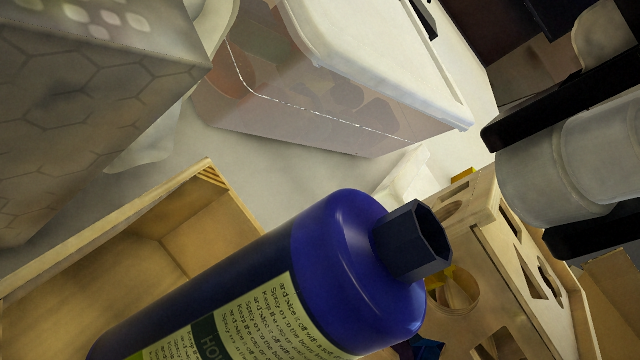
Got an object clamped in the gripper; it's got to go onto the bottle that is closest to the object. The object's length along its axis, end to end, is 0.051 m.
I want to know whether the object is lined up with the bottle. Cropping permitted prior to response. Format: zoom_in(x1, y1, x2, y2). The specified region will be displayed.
zoom_in(290, 10, 640, 360)
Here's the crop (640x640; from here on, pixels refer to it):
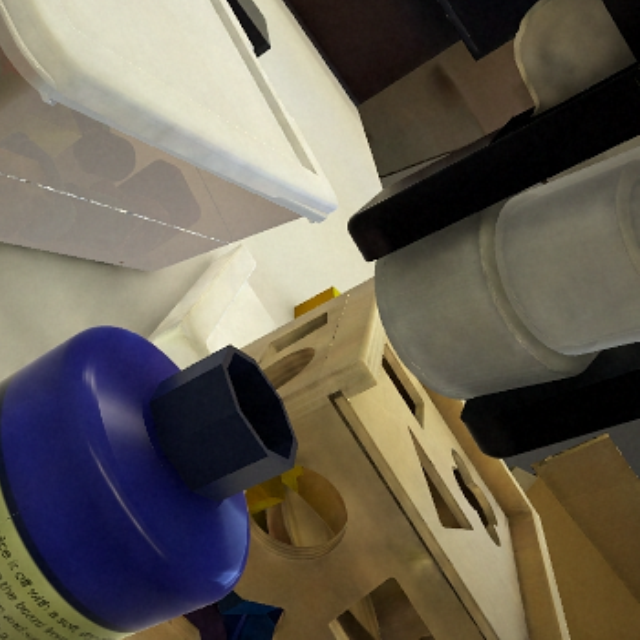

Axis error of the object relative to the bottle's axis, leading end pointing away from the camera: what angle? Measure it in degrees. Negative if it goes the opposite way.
30

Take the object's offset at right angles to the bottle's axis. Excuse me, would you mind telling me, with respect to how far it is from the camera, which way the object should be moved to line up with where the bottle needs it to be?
Nearer the camera

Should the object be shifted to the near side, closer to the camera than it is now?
Yes

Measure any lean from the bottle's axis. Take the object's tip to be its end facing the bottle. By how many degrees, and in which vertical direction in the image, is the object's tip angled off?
8° up

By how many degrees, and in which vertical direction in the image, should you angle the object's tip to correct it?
8° down

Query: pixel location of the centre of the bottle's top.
(261, 404)

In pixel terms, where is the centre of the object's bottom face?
(442, 307)

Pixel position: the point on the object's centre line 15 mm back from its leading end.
(536, 277)

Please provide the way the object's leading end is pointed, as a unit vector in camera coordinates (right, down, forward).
[-0.46, 0.26, 0.85]

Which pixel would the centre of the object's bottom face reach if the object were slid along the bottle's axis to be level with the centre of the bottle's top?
(261, 397)

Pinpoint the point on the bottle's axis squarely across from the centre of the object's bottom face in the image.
(444, 313)
